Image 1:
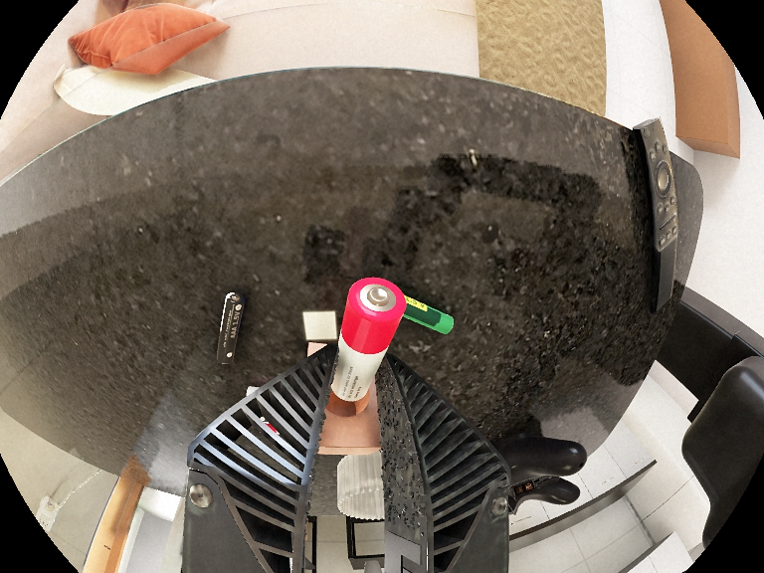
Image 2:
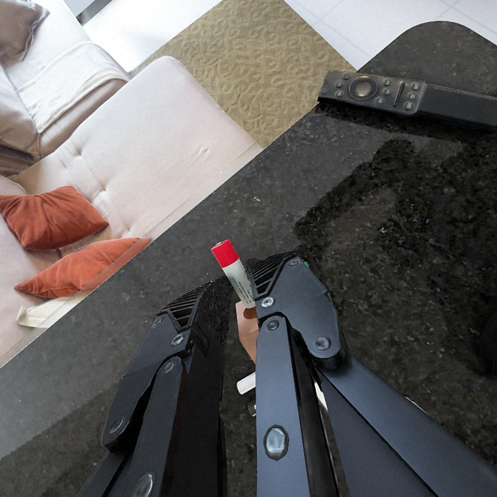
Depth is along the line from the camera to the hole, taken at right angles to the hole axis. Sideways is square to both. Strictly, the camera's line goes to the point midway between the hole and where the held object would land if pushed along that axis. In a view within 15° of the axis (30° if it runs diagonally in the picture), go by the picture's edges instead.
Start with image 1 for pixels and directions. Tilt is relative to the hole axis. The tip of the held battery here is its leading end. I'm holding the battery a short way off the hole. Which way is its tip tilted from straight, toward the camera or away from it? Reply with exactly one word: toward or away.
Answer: toward

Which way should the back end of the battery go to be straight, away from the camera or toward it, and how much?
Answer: Toward the camera, 5 degrees.

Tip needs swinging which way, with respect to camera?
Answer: Away from the camera.

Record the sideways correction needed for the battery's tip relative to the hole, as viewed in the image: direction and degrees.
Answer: Left, 3°

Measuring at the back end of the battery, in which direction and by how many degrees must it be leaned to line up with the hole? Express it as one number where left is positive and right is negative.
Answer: -3°

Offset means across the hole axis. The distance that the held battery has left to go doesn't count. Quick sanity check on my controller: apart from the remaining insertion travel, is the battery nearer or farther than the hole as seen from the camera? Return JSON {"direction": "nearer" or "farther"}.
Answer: {"direction": "farther"}

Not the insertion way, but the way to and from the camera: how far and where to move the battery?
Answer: 2 mm closer to the camera

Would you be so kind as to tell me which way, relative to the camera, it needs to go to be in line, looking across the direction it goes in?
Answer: Toward the camera
